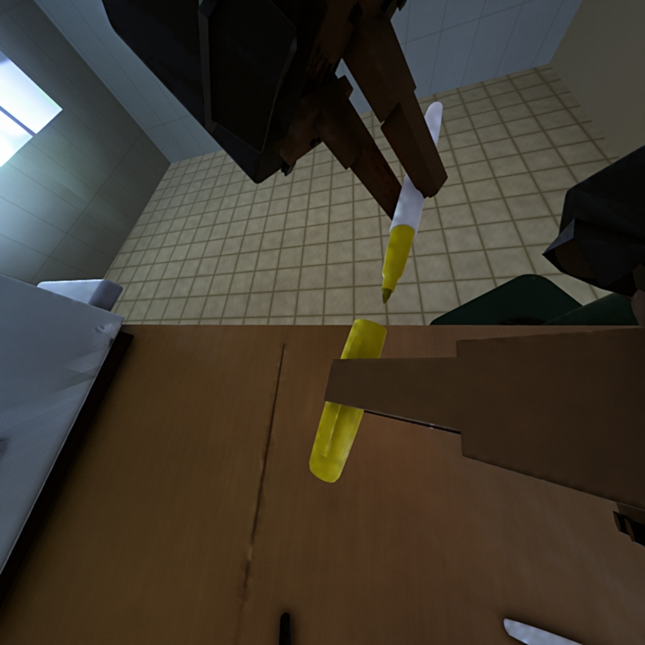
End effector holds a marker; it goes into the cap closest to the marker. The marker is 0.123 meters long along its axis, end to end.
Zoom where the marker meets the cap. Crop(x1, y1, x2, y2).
crop(310, 240, 430, 360)
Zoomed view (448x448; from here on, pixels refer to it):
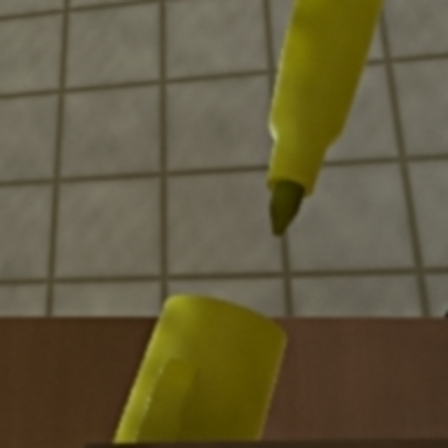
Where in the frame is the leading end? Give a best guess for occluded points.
[277, 234]
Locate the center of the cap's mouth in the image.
[224, 322]
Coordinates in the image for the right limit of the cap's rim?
[278, 338]
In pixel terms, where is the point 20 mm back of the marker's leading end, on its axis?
[316, 84]
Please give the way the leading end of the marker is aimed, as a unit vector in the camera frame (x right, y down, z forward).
[-0.31, 0.92, -0.23]
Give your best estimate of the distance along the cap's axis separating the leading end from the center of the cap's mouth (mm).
12.5
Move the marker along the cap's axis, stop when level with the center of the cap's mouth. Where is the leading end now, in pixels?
[245, 334]
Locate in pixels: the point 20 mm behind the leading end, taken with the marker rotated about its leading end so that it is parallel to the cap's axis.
[322, 89]
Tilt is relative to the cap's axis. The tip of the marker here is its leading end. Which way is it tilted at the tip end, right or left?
right
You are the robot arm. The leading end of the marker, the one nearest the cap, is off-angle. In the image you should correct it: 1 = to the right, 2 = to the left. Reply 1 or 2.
2
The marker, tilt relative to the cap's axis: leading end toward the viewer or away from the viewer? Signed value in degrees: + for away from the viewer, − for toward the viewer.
2
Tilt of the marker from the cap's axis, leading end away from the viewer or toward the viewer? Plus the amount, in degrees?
2 degrees away
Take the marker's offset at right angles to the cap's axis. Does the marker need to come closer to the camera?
Yes.
